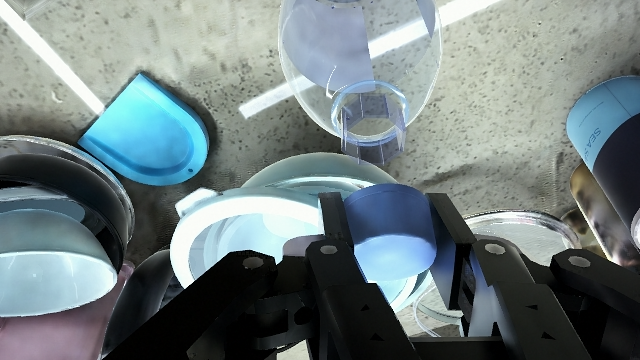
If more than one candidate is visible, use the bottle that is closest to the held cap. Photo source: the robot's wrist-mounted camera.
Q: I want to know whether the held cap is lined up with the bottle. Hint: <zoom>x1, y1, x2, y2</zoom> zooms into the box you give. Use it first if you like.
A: <zoom>270, 70, 510, 310</zoom>
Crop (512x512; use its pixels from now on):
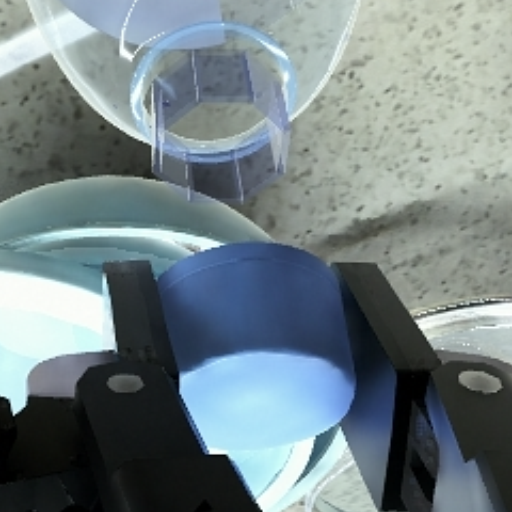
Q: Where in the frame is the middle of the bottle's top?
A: (221, 151)
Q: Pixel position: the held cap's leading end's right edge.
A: (340, 289)
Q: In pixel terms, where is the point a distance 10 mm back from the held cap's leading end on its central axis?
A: (249, 355)
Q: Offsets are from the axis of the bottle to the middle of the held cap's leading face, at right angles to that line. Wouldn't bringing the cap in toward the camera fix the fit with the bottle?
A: Yes
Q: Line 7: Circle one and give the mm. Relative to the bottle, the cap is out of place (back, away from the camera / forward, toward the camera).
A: Back, away from the camera, 6.7 mm
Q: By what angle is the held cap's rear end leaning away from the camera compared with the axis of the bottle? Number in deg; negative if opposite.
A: 10
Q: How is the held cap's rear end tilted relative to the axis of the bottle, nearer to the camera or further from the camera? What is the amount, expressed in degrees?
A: 10 deg further
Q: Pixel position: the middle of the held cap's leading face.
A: (242, 301)
